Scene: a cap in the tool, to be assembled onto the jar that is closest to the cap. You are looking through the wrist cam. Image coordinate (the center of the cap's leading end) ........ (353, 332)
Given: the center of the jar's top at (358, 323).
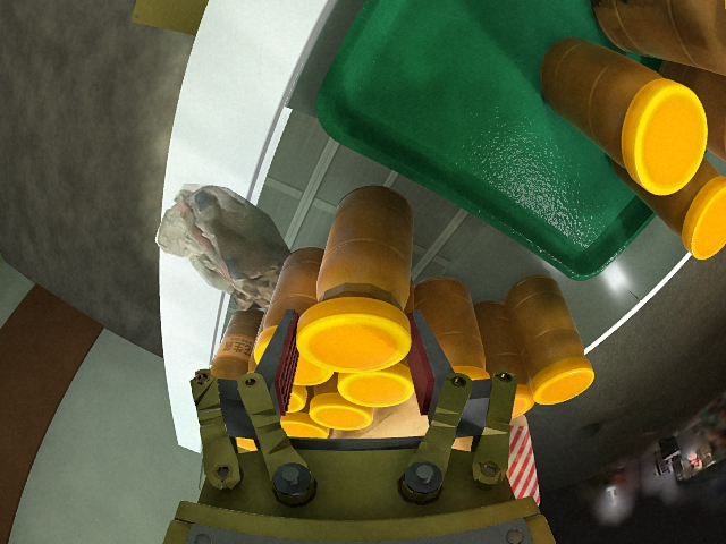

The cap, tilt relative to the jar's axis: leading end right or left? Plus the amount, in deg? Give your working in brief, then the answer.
Leading end at (353, 332)
10 mm back along its center line: (353, 348)
If it were straight, that would be at (352, 347)
The difference has a component of 1.8 px right
At about 1.99 px/mm, that's 1.8 / 1.99 = 0.9 mm
Its back end leans asin(0.9 / 10) = 5° that way, so its leading end points left
Answer: 5 degrees left

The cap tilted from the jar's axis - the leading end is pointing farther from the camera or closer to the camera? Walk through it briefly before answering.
Leading end at (353, 332)
10 mm back along its center line: (353, 348)
If it were straight, that would be at (352, 347)
The difference has a component of 1.3 px farther from the camera
At about 1.16 px/mm, that's 1.3 / 1.16 = 1.1 mm
Its back end leans asin(1.1 / 10) = 6° that way, so its leading end points closer to the camera
Answer: Closer

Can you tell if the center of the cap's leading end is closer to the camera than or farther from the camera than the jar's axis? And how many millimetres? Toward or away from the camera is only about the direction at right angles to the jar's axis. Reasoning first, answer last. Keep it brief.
Leading end at (353, 332), jar at (358, 323)
Gap along the axis ≈ 15.9 mm
Pushed straight on, it lands at (356, 309)
Its miss has a component of 13.1 px closer to the camera
Scale that way ≈ 1.16 px/mm
Offset = 13.1 / 1.16 = 11.3 mm
Answer: 11.3 mm closer
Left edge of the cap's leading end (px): (297, 329)
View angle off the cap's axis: 58 degrees
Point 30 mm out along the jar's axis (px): (353, 366)
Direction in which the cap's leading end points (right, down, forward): [-0.02, -0.73, 0.69]
